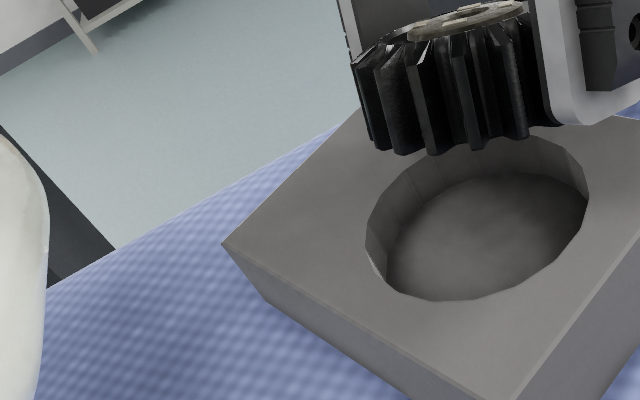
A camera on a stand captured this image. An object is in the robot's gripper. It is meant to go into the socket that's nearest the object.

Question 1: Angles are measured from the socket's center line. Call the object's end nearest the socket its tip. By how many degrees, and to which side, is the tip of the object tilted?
9° to the left
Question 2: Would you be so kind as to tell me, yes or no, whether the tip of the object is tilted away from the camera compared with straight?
No
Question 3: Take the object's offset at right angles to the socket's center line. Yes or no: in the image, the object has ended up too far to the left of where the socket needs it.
No
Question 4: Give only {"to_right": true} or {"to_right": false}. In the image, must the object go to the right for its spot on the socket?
{"to_right": false}
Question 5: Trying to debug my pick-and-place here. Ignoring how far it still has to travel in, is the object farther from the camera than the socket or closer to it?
Farther
